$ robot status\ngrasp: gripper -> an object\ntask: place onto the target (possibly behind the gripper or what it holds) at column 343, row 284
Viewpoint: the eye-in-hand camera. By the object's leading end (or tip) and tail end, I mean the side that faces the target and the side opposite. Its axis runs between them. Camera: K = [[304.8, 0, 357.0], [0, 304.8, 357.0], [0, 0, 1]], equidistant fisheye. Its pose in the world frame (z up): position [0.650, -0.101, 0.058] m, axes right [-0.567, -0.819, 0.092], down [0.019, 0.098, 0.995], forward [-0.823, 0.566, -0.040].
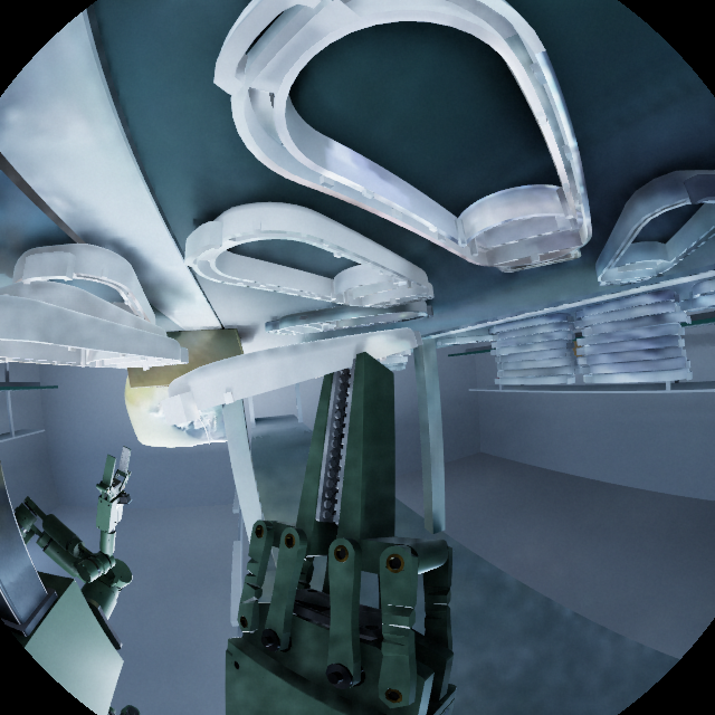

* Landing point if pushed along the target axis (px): [313, 284]
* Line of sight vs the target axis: 74 degrees
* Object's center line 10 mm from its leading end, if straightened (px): [319, 366]

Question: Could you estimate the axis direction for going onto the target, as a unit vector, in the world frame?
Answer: [0.00, 0.00, -1.00]

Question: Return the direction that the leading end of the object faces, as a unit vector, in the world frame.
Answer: [0.13, 0.13, -0.98]

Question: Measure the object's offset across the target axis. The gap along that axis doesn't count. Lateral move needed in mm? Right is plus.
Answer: 16.4 mm

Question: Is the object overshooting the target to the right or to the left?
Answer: left

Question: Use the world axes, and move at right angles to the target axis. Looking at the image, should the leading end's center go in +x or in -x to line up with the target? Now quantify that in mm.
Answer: -x, 13.3 mm

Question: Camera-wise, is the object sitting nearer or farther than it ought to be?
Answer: nearer
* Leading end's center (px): [318, 347]
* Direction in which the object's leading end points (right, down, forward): [-0.27, -0.96, 0.01]

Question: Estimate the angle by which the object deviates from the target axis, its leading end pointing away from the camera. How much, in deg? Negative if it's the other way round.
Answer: -1
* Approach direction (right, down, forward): [-0.09, -1.00, 0.04]
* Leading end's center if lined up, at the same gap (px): [348, 345]

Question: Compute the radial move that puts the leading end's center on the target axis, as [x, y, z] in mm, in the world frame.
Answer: [-13.3, -10.4, 0.0]
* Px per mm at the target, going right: 1.8
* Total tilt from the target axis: 10 degrees
